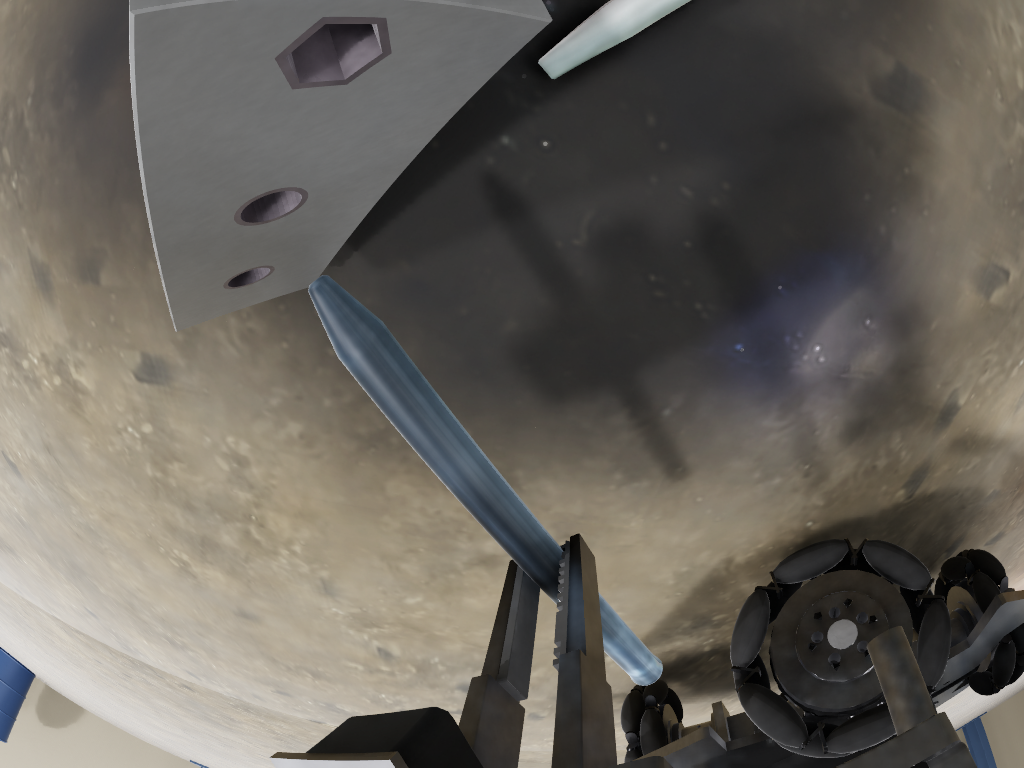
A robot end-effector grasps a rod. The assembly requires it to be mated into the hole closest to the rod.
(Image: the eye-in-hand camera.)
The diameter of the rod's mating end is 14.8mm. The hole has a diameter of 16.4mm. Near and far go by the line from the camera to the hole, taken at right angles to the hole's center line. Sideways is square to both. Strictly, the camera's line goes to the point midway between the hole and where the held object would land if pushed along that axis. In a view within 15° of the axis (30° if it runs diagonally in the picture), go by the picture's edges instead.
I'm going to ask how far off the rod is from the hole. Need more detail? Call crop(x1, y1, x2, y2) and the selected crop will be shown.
crop(120, 100, 530, 510)
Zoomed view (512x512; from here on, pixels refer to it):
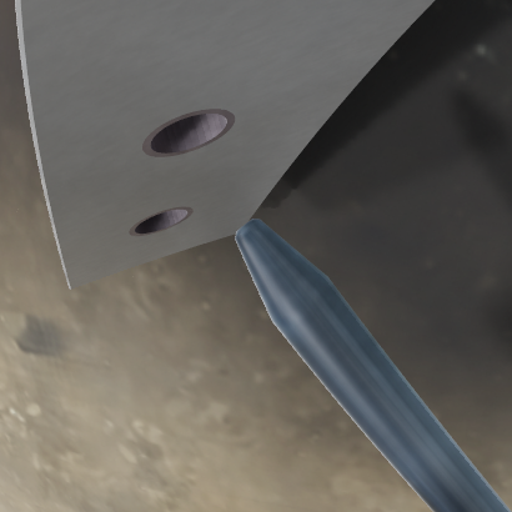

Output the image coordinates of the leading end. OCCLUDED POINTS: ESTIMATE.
(244, 224)

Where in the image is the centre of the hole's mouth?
(188, 133)

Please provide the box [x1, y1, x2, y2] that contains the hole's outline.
[150, 113, 226, 153]

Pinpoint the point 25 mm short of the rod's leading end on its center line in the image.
(316, 320)

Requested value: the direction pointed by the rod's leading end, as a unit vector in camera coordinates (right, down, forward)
[-0.53, -0.76, -0.38]

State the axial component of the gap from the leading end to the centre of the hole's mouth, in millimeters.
21

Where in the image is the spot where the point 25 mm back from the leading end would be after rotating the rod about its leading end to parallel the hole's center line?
(285, 340)

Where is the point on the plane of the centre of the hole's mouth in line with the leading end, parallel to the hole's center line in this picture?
(215, 132)

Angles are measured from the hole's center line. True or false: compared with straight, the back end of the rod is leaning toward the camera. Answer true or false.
false

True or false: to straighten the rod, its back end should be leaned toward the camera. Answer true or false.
true

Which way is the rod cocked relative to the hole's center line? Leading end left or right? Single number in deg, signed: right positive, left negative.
-18

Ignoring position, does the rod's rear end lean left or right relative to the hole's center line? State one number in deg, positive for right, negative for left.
+18

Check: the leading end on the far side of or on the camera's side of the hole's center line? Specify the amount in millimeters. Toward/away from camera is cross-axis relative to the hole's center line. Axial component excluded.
4 mm to the far side

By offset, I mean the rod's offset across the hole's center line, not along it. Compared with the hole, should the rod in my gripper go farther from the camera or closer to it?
It should go closer to the camera.

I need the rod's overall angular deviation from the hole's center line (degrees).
21
